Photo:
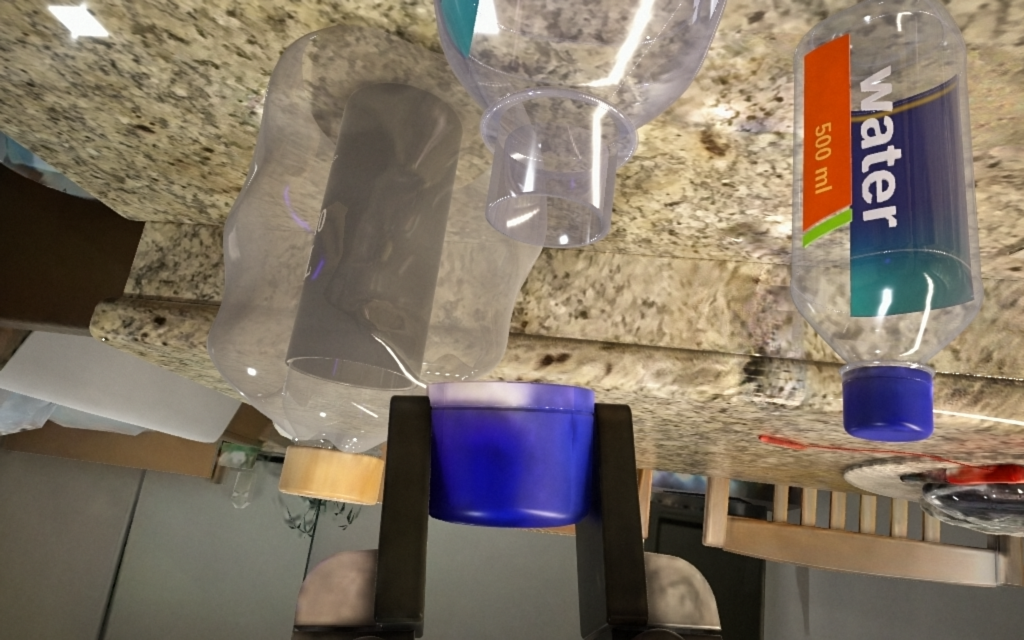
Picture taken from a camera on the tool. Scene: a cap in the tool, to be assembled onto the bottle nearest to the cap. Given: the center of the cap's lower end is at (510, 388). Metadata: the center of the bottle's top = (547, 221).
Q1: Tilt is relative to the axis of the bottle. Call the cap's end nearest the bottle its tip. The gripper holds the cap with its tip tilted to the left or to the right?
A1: The tip is tilted to the left.
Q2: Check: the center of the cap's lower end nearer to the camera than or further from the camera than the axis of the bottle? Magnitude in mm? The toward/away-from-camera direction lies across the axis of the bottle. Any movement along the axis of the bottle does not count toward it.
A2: nearer, 1.7 mm
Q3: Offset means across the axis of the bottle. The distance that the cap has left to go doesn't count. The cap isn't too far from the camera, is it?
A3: No, it isn't.
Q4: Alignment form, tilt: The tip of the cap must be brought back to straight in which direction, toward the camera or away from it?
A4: The tip must be brought back 7° away from the camera.
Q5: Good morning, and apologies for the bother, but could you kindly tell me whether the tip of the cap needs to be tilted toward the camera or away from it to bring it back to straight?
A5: Away
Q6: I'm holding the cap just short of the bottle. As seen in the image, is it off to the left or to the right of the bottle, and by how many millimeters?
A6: To the left, 2.9 mm
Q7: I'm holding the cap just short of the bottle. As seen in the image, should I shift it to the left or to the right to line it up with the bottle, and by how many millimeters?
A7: To the right, 2.9 mm
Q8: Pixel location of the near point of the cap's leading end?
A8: (511, 381)
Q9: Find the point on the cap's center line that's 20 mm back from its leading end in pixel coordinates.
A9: (506, 500)
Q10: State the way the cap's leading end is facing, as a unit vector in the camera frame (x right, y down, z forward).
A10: [0.03, -0.98, 0.18]
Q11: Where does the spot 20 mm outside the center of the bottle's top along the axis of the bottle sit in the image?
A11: (535, 316)
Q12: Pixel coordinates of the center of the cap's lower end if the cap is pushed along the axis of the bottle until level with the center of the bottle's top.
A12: (533, 216)
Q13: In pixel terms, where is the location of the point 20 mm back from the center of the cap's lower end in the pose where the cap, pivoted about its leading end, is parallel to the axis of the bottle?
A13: (495, 500)
